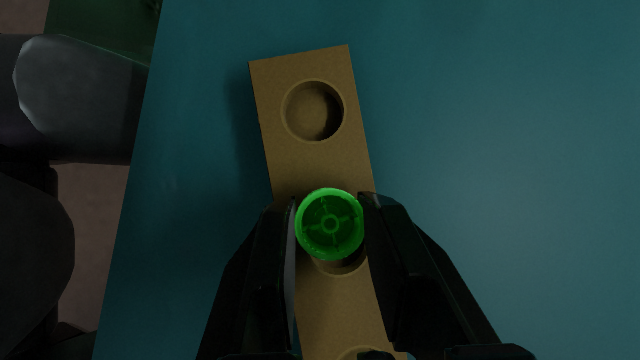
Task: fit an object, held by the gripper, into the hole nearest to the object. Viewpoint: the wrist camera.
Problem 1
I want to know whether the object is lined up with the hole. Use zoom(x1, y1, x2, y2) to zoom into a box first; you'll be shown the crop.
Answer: zoom(190, 120, 400, 330)
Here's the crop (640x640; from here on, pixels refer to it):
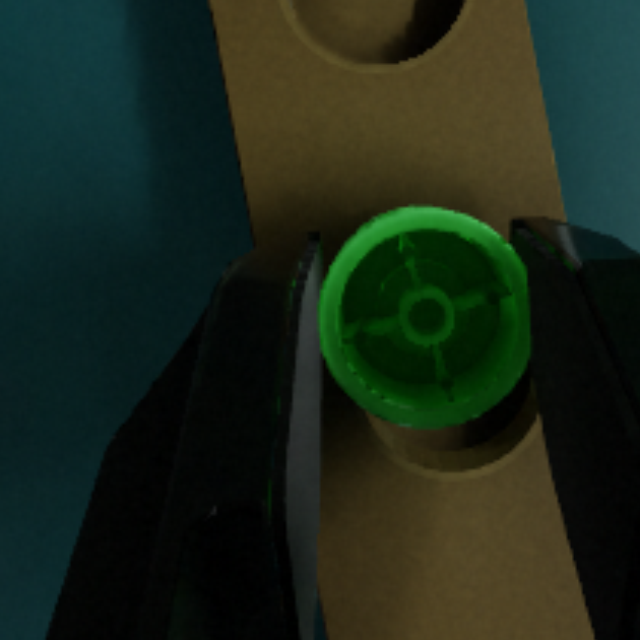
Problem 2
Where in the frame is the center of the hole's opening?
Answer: [452, 378]
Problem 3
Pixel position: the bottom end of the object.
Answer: [420, 301]
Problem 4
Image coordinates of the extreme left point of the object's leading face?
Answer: [325, 301]
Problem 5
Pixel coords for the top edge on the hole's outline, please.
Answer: [452, 284]
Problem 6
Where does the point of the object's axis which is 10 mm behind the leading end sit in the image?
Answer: [424, 311]
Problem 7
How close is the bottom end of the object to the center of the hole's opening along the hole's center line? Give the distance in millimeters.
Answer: Hard to tell from nearly end-on: roughly 2 to 15 mm. A look from the side would settle it.
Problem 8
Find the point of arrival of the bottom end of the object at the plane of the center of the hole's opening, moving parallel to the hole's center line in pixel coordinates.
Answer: [418, 296]
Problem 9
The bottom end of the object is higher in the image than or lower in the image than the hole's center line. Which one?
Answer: Higher
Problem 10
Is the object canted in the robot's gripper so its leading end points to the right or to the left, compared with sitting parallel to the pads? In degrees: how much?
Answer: 0 deg
